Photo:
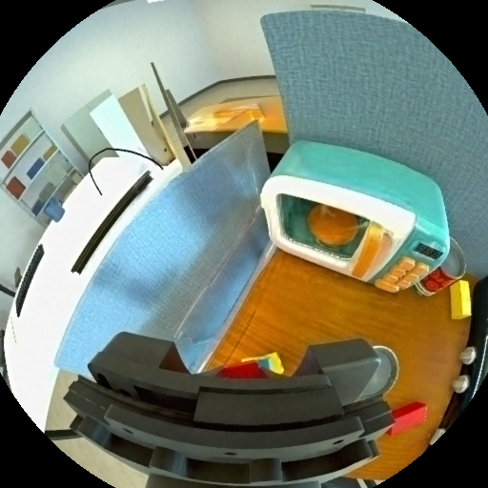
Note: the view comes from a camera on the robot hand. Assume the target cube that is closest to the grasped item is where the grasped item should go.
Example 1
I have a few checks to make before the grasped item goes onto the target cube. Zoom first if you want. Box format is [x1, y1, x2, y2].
[190, 310, 290, 410]
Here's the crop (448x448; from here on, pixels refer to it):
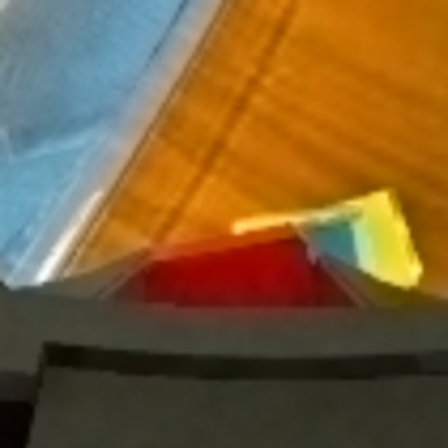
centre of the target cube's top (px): [293, 295]
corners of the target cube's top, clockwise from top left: [215, 240], [350, 219], [374, 348], [237, 366]
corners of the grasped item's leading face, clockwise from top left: [146, 247], [296, 220], [326, 353], [175, 381]
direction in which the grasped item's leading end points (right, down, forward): [0.00, 0.49, 0.87]

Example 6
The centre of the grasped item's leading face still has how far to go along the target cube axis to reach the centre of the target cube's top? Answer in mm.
Can't tell exactly when looking along the axis: probably 2 to 22 mm. A look from the side would help.
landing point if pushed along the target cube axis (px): [250, 293]
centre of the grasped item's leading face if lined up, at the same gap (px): [281, 306]

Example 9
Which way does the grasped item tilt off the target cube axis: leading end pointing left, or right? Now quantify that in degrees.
Hard to tell from this view: probably between 26° left and 5° right. I'd look again from closer, or from another side.

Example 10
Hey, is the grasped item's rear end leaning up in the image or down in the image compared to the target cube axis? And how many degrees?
Can't tell exactly from this view: probably between 13° up and 18° down. I'd look again from closer, or from another side.

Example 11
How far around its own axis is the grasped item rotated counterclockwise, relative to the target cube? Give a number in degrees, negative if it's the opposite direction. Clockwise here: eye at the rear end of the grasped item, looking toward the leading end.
2

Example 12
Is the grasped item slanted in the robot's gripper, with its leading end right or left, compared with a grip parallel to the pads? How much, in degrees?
Hard to tell from this view: somewhere between 27° left and 25° right. I'd look again from closer, or from another side.
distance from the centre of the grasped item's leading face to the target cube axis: 9.0 mm
